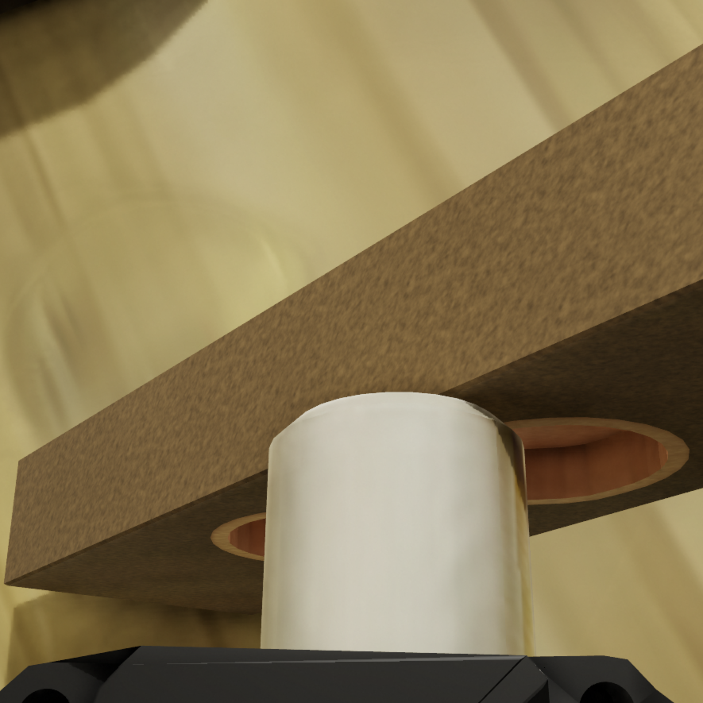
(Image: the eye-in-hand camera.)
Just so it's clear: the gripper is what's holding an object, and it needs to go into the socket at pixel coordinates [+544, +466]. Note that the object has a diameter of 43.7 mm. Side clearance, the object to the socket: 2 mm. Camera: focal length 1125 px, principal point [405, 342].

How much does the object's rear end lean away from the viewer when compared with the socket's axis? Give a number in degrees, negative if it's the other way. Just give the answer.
-1.3
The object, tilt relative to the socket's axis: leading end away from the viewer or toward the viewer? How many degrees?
away, 1.3 degrees
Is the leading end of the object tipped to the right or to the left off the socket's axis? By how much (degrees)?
right, 0.7 degrees
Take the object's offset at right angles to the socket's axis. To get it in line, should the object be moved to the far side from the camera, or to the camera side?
To the far side from the camera, 29 mm.
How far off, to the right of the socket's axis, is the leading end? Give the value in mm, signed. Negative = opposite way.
-27
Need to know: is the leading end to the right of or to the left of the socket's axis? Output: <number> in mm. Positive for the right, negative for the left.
-27
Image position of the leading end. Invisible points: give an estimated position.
[396, 431]
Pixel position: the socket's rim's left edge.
[421, 472]
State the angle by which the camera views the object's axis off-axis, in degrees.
69.4 degrees
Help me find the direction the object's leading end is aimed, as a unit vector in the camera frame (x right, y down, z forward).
[-0.01, -0.91, 0.42]
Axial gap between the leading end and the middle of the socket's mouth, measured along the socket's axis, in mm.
1 mm
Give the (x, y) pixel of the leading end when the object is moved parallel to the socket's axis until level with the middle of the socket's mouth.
[396, 424]
